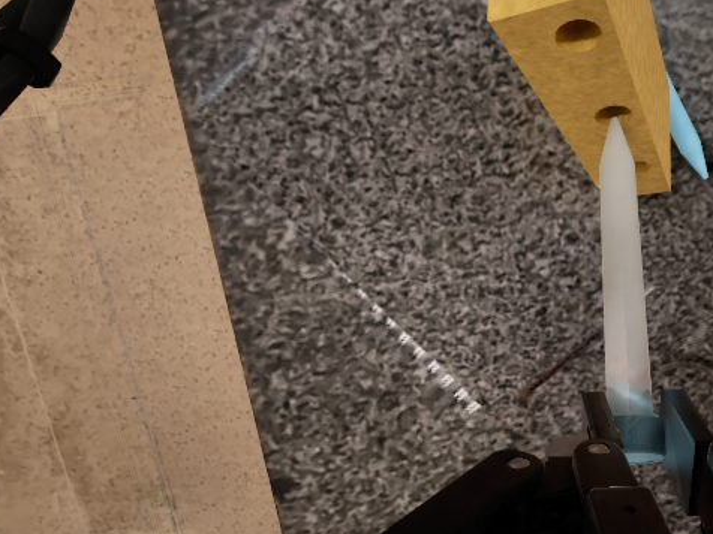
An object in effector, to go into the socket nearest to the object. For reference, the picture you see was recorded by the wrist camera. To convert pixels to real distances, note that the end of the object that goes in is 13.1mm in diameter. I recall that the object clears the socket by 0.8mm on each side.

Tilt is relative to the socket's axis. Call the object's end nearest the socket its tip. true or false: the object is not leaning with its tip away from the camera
false
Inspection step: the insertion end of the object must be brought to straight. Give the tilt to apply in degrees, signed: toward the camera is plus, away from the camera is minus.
15°
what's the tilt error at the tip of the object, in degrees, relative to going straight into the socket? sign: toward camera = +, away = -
-15°
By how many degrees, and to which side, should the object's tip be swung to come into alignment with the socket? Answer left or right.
2 degrees, right
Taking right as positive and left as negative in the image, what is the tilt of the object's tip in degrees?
-2°
